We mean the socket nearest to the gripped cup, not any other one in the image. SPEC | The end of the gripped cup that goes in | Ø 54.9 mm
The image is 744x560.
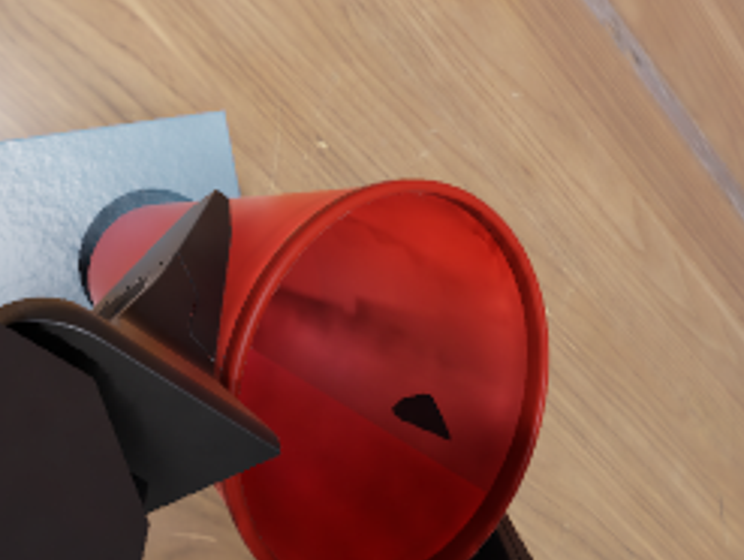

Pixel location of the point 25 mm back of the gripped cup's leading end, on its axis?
(180, 282)
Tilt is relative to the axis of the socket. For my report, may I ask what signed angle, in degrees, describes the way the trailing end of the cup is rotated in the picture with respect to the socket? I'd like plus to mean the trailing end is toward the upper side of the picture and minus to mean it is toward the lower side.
-4°
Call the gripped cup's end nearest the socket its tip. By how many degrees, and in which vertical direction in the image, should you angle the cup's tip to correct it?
4° down
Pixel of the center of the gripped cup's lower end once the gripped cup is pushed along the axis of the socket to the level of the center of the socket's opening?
(150, 269)
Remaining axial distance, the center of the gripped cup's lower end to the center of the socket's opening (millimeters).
Hard to tell from nearly end-on: about 0 to 23 mm. A look from the side would settle it.
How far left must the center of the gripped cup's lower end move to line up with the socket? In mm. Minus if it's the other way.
-1.2
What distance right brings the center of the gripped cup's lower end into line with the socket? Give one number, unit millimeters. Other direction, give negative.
1.2
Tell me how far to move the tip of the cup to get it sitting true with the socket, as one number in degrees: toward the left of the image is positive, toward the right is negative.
-6°
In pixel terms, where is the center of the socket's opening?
(153, 260)
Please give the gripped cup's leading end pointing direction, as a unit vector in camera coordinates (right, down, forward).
[-0.49, -0.01, 0.87]
